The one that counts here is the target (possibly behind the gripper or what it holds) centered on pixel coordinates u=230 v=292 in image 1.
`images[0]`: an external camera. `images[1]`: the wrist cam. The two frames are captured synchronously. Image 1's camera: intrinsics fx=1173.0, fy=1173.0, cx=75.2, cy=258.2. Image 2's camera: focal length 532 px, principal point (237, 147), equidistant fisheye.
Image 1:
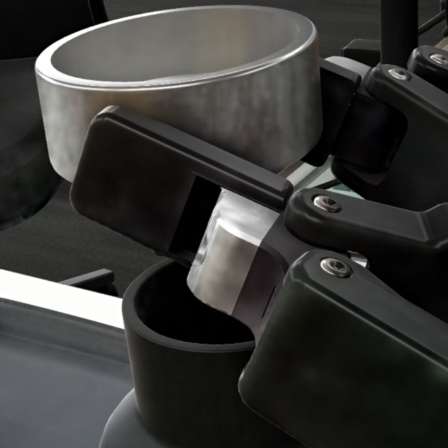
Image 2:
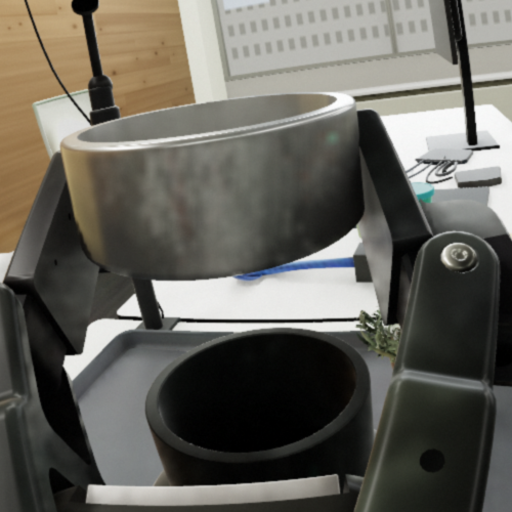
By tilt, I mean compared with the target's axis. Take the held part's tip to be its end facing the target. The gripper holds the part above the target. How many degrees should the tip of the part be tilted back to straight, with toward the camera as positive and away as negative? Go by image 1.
-2°
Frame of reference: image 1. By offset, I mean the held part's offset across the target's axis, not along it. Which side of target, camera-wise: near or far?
Far.
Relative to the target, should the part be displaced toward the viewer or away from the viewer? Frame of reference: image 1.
Toward the viewer
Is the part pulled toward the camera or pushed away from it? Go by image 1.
pushed
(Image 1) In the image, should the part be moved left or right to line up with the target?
Right
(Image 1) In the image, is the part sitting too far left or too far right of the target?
Left
